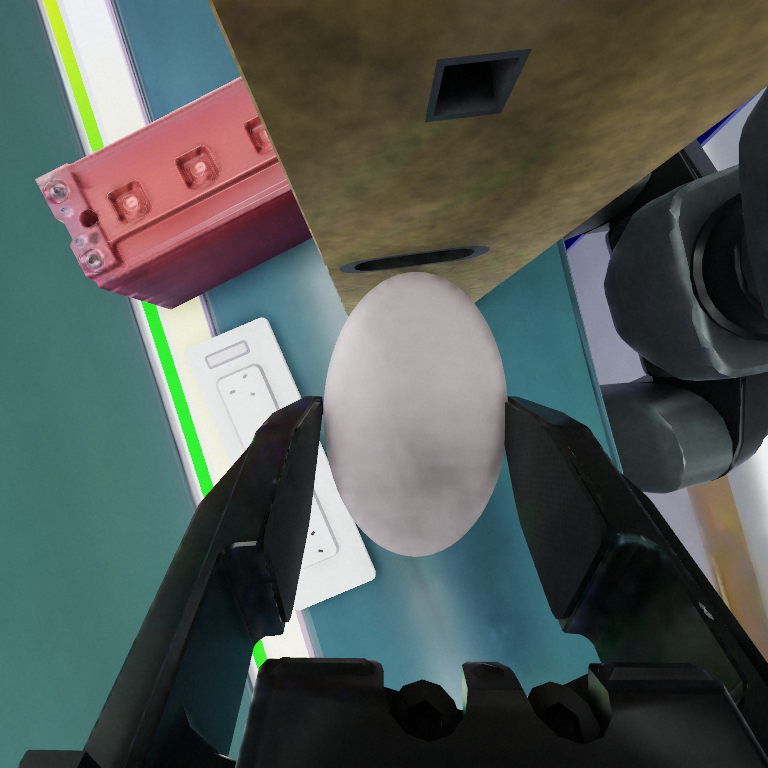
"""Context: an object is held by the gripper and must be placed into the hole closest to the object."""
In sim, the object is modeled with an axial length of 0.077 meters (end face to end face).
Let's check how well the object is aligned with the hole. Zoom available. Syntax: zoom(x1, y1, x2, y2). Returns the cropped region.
zoom(170, 150, 620, 600)
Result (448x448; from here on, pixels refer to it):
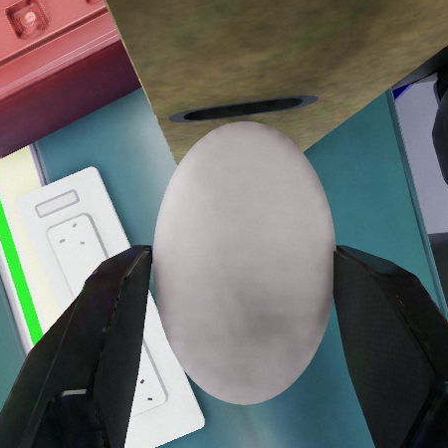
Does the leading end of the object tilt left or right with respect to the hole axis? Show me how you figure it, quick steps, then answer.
Leading end at (246, 121)
50 mm back along its center line: (244, 302)
If it were straight, that would be at (269, 298)
The difference has a component of 24.7 px left
At about 3.63 px/mm, that's 24.7 / 3.63 = 6.8 mm
Its tail end leans asin(6.8 / 50) = 8° that way, so its leading end points right
=> right
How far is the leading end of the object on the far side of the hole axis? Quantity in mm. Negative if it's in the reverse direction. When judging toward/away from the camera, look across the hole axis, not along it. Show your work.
Leading end at (246, 121), hole at (243, 109)
Gap along the axis ≈ 6.5 mm
Pushed straight in, it lands at (243, 98)
Its miss has a component of 11.6 px to the near side
Scale that way ≈ 1.0 px/mm
Offset = 11.6 / 1.0 = 11.6 mm
=> -11.6
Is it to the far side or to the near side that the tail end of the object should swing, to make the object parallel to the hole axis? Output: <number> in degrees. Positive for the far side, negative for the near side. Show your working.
If it were straight, the object would be seen about 76° from end-on
It's seen about 70° from end-on
Its tail end leans 76 - 70 = 6° to the near side, so its leading end points to the far side
=> 6
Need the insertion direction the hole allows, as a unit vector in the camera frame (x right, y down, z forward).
[-0.13, -0.99, -0.02]
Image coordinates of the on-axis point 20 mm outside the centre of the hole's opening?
(251, 174)
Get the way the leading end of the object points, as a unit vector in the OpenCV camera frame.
[0.02, -1.00, 0.06]
